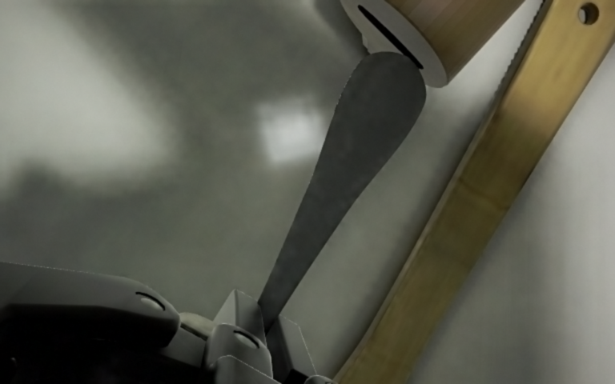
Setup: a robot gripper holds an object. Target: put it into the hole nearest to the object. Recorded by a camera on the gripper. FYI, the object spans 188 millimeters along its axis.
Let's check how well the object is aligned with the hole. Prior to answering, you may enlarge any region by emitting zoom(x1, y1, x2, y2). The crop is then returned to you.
zoom(180, 0, 560, 380)
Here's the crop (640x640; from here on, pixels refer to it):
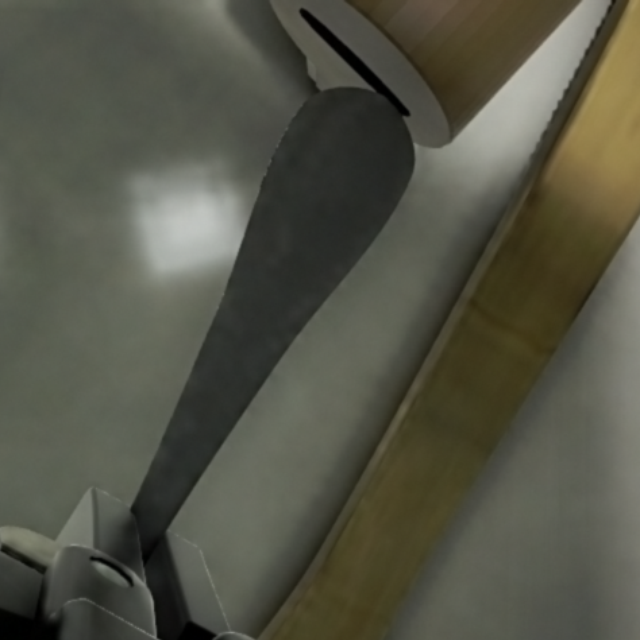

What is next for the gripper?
Swing the object's tail end 12° left and 14° farther from the camera, pivoting on its leading end. Move the object 7.3 mm left and 13.3 mm farther from the camera. Then push it straight in.
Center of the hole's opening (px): (355, 62)
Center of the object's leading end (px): (381, 97)
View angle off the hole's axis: 74°
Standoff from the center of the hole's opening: 5.1 mm
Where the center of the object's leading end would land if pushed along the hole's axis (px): (401, 75)
